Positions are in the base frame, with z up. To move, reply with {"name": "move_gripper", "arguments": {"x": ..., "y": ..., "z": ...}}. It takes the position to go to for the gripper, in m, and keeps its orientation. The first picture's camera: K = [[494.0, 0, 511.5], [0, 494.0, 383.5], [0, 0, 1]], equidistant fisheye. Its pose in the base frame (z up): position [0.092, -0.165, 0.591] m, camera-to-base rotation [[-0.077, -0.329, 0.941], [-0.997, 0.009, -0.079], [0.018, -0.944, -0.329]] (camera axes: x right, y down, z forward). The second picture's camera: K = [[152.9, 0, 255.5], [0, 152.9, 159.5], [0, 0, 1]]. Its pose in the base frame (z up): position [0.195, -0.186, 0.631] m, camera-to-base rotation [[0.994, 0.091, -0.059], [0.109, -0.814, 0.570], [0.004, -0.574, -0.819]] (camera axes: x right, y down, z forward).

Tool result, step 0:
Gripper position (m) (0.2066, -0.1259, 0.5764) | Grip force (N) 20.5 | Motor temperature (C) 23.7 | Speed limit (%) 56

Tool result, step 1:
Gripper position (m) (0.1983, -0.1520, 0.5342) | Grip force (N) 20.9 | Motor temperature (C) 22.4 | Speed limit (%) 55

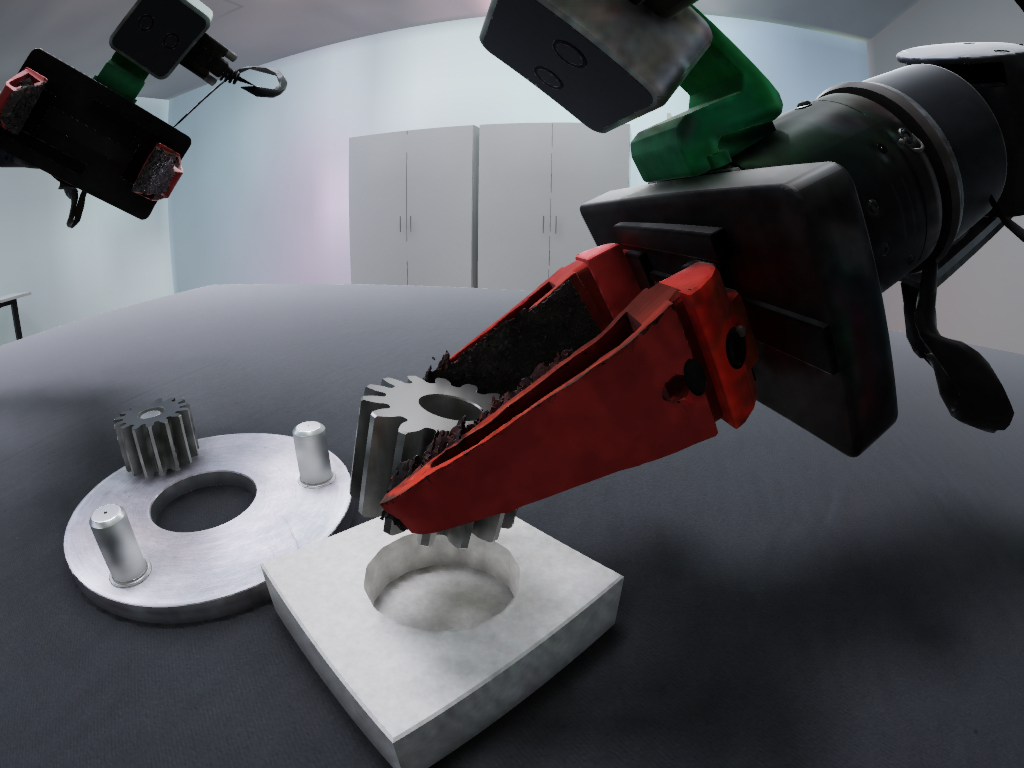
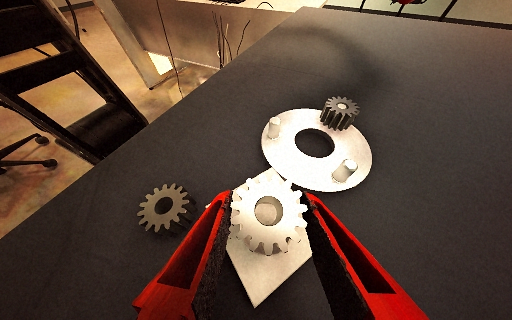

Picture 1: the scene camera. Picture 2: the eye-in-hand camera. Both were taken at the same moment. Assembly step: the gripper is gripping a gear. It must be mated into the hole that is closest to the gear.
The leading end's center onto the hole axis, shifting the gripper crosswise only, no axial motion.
{"name": "move_gripper", "arguments": {"x": 0.2008, "y": -0.1526, "z": 0.5342}}

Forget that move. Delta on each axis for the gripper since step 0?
(-0.0083, -0.0261, -0.0422)

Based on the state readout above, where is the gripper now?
(0.1983, -0.1520, 0.5342)

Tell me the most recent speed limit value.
55%
